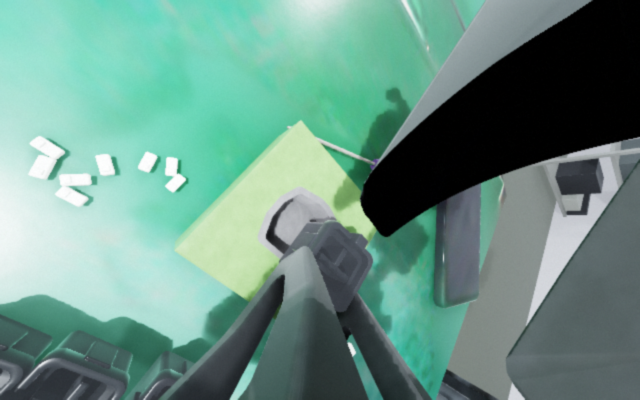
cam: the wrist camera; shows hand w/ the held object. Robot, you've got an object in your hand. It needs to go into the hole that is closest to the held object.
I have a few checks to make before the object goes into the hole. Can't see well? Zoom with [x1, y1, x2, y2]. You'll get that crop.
[180, 140, 420, 380]
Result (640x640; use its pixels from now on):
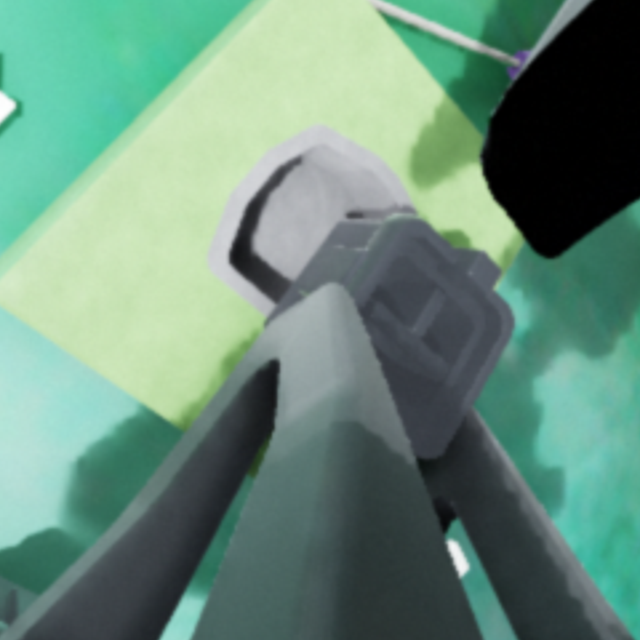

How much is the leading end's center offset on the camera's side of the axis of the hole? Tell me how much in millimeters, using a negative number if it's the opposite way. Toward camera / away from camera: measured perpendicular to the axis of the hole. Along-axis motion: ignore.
-6.9

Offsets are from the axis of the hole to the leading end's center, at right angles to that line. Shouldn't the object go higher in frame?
Yes

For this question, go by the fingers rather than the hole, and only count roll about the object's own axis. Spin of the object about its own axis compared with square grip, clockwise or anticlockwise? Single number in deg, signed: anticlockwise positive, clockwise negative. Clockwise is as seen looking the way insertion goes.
1

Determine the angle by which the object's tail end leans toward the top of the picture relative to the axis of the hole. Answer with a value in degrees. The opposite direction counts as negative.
0

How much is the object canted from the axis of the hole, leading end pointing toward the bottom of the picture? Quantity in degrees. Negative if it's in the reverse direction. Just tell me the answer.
0

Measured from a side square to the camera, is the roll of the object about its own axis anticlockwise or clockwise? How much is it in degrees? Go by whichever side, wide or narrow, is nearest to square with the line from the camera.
20° clockwise

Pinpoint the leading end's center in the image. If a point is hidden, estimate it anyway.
(351, 313)

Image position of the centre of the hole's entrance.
(329, 247)

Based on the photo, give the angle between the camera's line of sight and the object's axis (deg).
31

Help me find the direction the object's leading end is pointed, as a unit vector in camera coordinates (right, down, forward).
[-0.52, 0.05, 0.85]

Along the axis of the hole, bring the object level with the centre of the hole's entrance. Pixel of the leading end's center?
(345, 311)
